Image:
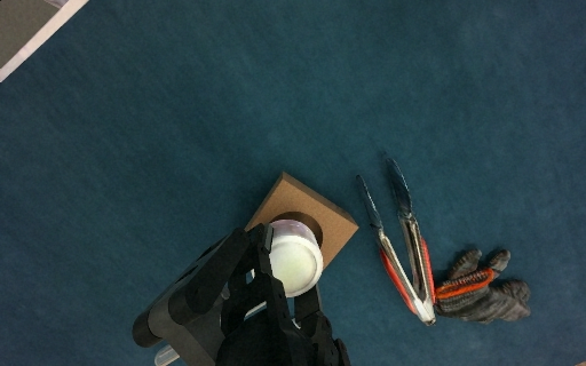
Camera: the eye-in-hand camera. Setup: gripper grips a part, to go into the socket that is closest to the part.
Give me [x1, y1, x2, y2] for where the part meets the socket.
[210, 170, 360, 320]
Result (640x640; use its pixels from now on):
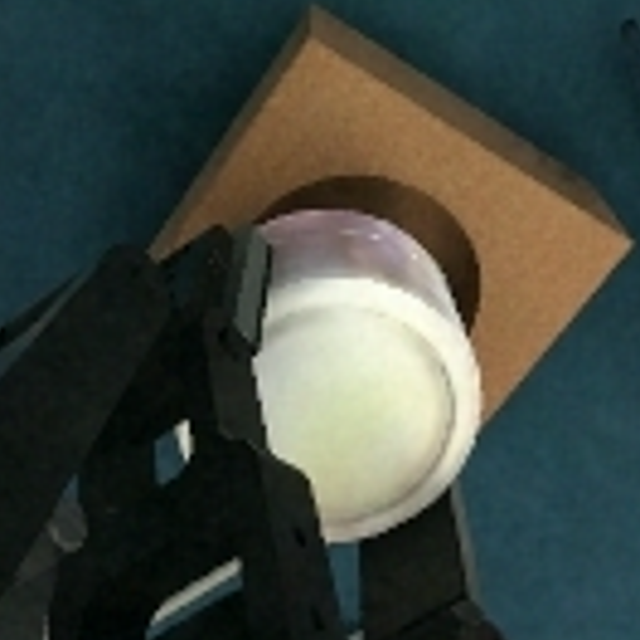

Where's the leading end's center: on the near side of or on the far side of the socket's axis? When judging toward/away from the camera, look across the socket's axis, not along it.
far side

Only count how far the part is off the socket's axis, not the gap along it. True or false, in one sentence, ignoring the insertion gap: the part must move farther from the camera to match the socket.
False, it must not move farther from the camera.

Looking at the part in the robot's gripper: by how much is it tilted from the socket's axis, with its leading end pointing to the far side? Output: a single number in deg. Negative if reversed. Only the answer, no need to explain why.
+2

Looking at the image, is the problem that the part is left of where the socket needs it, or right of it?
It's left of it.

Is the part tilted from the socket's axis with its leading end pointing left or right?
left

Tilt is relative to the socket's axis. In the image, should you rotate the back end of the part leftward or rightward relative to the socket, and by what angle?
Leftward, 3°

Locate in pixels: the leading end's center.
[322, 329]

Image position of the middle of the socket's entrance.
[355, 292]

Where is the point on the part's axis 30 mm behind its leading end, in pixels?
[331, 415]

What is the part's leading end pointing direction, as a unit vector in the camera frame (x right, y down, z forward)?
[-0.09, -0.23, 0.97]

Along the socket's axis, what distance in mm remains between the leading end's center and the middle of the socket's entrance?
10.4 mm

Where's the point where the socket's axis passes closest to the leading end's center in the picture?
[356, 317]

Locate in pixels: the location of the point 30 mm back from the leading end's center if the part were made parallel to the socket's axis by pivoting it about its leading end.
[321, 421]
